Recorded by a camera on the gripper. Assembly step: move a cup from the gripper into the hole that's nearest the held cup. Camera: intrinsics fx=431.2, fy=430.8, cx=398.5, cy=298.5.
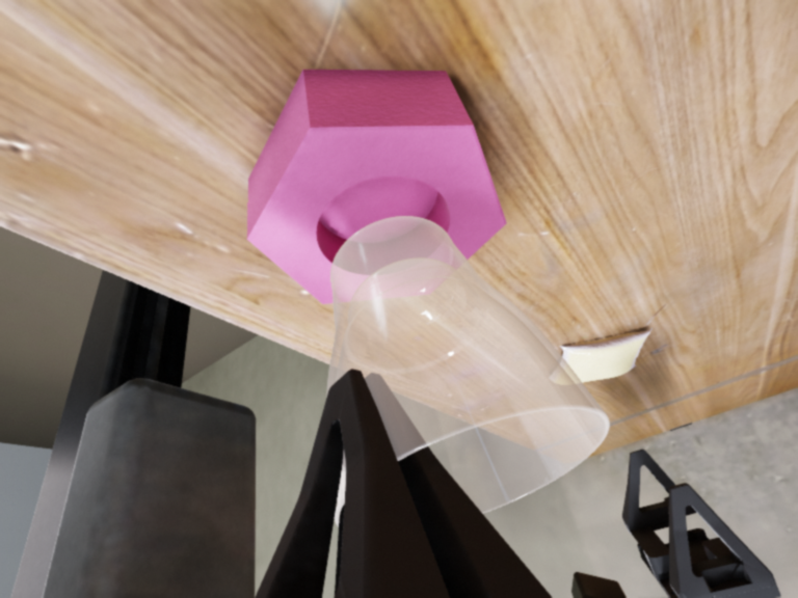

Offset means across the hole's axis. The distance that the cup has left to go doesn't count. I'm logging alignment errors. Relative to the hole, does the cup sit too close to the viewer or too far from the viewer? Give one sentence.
It sits too far from the viewer.

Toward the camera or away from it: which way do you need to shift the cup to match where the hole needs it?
Toward

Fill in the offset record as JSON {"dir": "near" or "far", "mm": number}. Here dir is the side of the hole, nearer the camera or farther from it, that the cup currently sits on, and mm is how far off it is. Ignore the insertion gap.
{"dir": "far", "mm": 5.7}

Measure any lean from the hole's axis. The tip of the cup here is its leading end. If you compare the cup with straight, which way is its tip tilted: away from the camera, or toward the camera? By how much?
Away from the camera, 4 degrees

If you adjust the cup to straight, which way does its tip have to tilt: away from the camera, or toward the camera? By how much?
Toward the camera, 4 degrees

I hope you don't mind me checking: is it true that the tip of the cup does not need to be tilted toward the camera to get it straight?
No

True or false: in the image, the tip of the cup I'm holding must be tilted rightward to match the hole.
True

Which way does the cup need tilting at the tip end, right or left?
Right
